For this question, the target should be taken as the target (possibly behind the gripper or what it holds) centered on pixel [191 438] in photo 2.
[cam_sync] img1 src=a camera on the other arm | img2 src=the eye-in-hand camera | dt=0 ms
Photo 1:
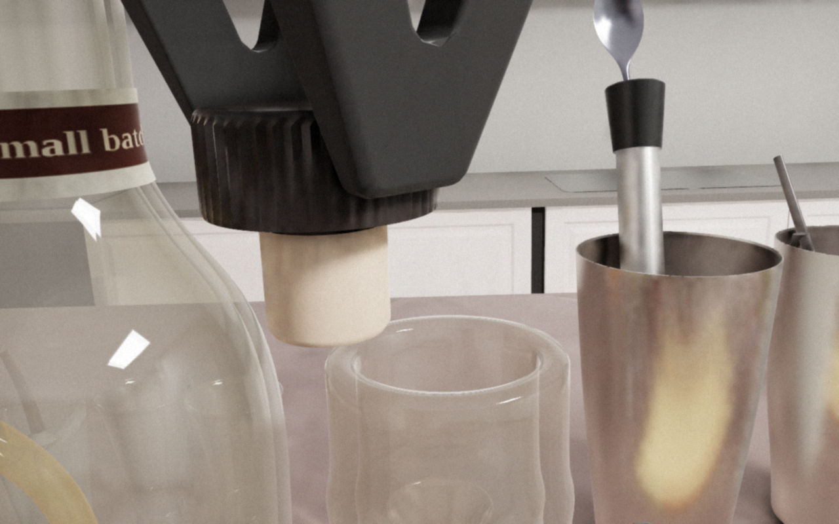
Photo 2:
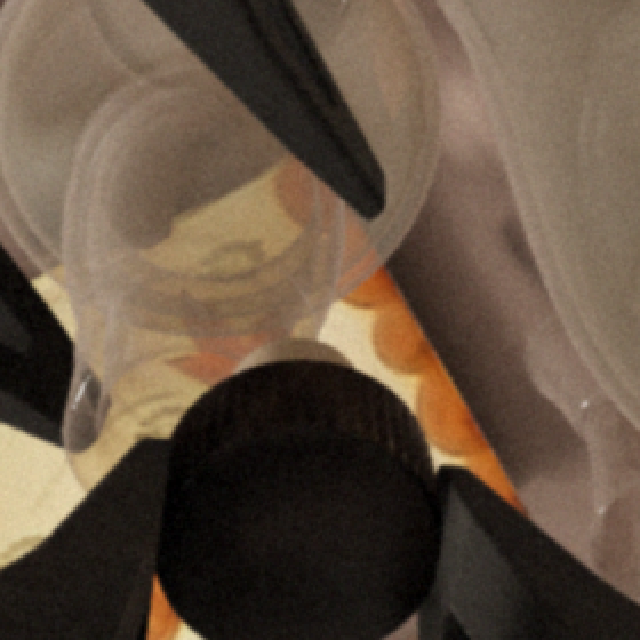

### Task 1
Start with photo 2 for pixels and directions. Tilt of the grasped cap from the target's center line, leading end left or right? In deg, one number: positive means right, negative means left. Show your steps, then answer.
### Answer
Leading end at [294, 391]
20 mm back along its center line: [298, 505]
If it were straight, that would be at [301, 505]
The difference has a component of 2.7 px left
At about 9.98 px/mm, that's 2.7 / 9.98 = 0.3 mm
Its rear end leans asin(0.3 / 20) = 1° that way, so its leading end points right
Final answer: 1
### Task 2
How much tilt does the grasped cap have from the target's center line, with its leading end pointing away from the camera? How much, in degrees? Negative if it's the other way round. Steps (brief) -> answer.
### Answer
If it were straight, the grasped cap would be seen about 34° from end-on
It's seen about 34° from end-on
Its rear end leans 34 - 34 = 0°
Final answer: 0
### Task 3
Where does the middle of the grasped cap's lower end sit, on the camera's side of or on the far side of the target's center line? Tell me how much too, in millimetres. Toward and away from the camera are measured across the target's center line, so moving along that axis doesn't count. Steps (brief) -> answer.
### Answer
Photo 2: leading end at [294, 391], target at [191, 438]
Photo 1: leading end at [329, 327], target at [446, 352]
Let g be the gap along the axis, d the offset away from photo 2's camera, and s the offset to the right in photo 2
s ≈ 12.0 mm
In photo 2 it looks -5.6 mm out along the axis: 0.59 g + 0.81 d - 0.05 s = -5.6
In photo 1 it looks 3.5 mm out along the axis: 0.93 g + 0.28 d + 0.24 s = 3.5
Solving: g = 3.2 mm, d = -8.5 mm
Final answer: Camera's side, 8.5 mm
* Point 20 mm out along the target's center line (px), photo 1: [442, 192]
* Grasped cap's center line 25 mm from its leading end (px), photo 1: [317, 124]
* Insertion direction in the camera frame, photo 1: [0.03, 0.97, 0.24]
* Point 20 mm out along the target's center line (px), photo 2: [182, 555]
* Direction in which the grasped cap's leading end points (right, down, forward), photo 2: [-0.08, -0.34, 0.94]
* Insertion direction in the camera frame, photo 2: [-0.09, -0.35, 0.93]
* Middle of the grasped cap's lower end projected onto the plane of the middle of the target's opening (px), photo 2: [293, 376]
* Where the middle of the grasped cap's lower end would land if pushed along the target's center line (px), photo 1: [331, 350]
